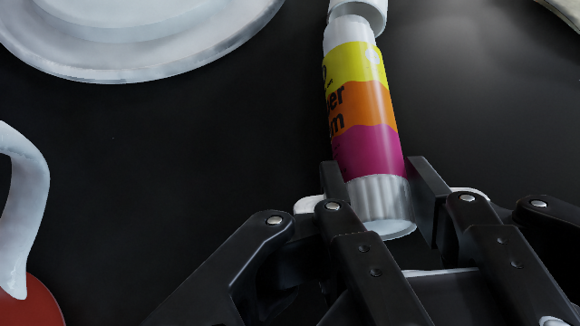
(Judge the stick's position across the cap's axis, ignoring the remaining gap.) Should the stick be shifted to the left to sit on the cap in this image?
No
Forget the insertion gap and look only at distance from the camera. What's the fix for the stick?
Move it toward the camera.
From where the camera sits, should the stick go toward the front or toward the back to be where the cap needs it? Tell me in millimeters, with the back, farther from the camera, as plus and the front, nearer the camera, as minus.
-2.6 mm
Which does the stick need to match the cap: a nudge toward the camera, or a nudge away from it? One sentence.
It needs a nudge toward the camera.
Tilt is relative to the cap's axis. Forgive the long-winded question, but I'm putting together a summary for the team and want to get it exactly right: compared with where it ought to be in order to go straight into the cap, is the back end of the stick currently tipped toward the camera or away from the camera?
Toward
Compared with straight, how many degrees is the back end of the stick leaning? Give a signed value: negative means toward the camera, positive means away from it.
-2°
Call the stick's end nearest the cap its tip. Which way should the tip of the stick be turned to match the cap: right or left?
Right
